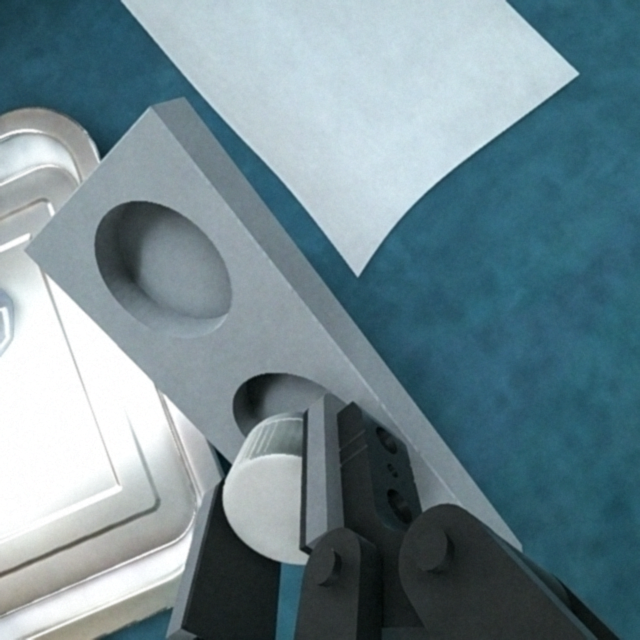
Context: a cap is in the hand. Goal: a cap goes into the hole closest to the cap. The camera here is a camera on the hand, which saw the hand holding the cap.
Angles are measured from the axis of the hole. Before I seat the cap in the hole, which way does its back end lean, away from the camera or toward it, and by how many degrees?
Toward the camera, by 15 degrees.
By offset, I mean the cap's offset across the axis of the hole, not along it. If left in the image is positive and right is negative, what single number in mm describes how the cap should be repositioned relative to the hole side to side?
+7 mm
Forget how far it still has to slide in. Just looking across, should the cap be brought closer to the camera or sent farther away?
farther away
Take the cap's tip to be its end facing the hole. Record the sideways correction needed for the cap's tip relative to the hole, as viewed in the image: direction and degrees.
Right, 2°
